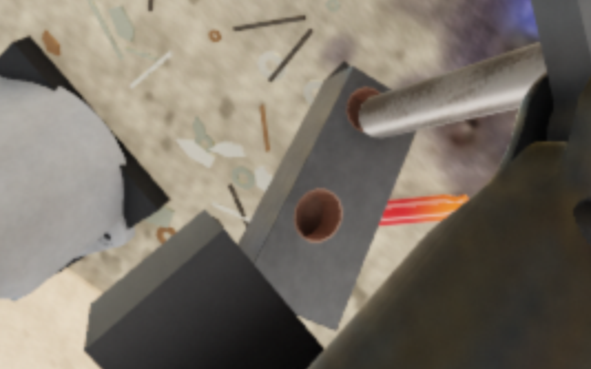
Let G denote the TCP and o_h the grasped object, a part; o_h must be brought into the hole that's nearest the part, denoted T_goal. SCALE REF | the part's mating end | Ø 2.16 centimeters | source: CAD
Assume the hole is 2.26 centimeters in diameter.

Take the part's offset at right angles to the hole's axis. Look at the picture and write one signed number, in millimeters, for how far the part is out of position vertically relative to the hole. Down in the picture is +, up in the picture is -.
+5 mm
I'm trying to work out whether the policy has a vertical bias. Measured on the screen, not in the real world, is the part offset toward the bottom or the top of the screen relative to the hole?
Bottom
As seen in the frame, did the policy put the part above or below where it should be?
Below
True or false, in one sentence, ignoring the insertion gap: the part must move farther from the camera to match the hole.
True, it must move farther from the camera.
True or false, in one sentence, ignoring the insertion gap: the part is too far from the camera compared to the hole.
False, it is not too far from the camera.
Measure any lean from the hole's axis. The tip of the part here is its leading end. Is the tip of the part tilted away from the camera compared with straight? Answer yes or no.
no
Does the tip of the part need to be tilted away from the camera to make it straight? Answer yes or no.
yes
